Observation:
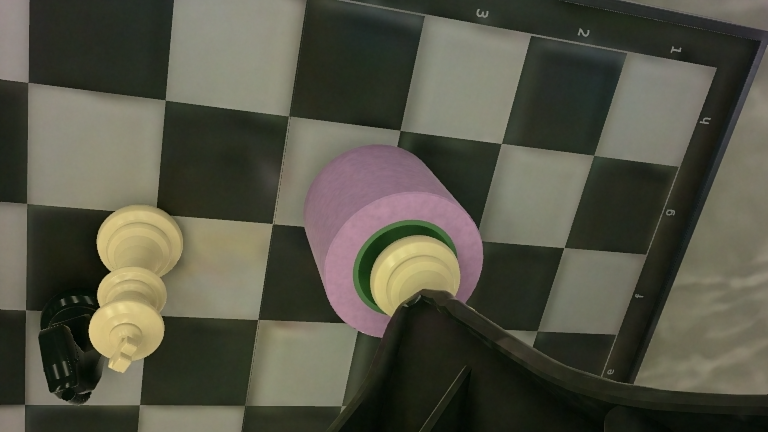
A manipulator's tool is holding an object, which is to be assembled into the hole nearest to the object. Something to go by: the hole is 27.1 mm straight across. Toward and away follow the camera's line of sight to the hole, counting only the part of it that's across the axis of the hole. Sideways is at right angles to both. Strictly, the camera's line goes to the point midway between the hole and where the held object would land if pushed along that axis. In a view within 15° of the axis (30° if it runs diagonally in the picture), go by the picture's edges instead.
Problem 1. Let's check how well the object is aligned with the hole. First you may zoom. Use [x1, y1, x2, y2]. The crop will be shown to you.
[320, 160, 510, 350]
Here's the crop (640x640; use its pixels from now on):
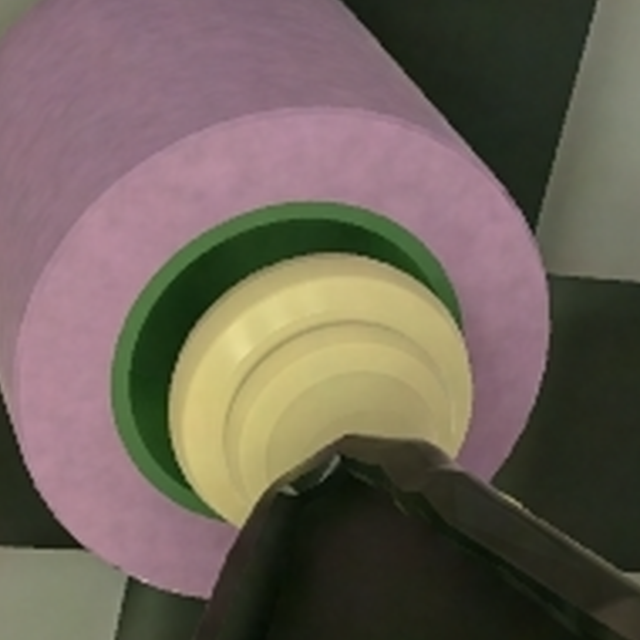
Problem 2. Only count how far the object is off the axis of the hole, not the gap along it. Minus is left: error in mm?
0.9 mm
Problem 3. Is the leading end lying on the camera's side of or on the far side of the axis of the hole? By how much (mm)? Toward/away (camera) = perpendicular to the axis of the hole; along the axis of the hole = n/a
2.3 mm to the far side
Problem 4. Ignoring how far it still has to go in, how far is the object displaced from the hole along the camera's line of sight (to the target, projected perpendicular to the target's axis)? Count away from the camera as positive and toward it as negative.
+2.3 mm
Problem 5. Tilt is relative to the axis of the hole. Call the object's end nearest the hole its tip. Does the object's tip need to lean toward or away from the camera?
It needs to lean toward the camera.
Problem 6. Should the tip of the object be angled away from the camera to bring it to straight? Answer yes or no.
no
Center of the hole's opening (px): (289, 368)
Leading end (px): (314, 389)
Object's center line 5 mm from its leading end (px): (330, 416)
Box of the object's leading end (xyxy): [166, 249, 459, 523]
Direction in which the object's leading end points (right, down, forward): [-0.22, -0.36, 0.91]
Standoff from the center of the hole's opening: 1.1 mm
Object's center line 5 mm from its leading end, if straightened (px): (331, 418)
